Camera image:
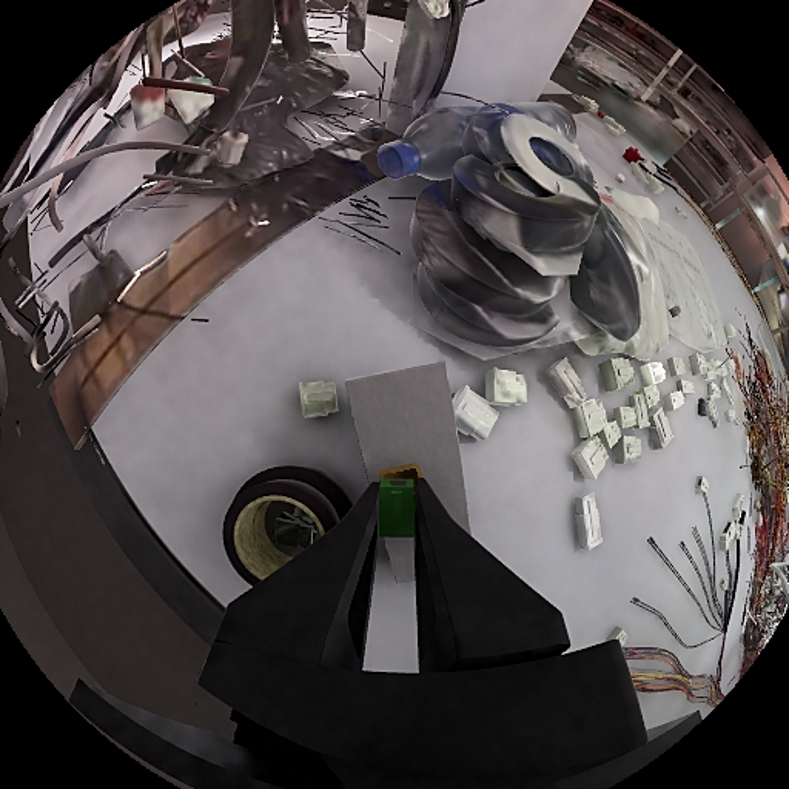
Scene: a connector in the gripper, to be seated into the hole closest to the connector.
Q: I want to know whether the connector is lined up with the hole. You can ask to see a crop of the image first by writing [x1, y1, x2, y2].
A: [320, 400, 480, 560]
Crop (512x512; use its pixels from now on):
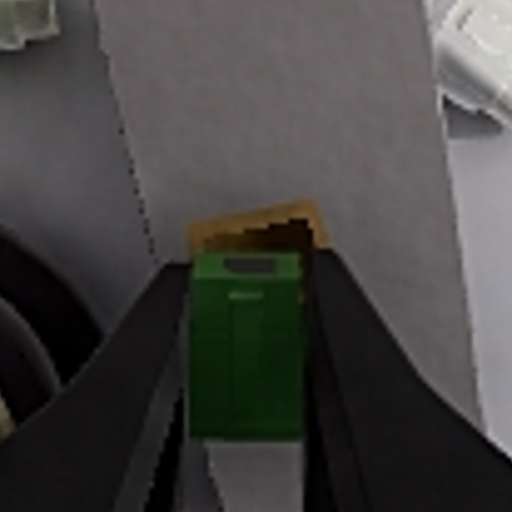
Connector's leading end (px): (247, 328)
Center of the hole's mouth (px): (270, 308)
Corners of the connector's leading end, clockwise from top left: (187, 248), (307, 250), (302, 400), (190, 399)
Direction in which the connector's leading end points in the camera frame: [0.03, -0.14, 0.99]
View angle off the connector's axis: 28.2°
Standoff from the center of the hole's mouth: 1.1 mm
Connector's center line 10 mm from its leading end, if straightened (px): (250, 370)
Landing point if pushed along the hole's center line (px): (246, 323)
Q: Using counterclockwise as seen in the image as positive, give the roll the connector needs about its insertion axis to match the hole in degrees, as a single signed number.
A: 11.5
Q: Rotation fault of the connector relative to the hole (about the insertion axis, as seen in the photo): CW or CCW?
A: CW
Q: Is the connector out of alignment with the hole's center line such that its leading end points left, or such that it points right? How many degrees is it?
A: Right, 3.4°
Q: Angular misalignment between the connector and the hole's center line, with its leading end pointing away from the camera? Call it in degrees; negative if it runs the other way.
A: 1.2
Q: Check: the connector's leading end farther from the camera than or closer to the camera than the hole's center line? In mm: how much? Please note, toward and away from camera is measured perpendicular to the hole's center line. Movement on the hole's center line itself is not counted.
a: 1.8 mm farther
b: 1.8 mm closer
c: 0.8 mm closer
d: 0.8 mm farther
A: a
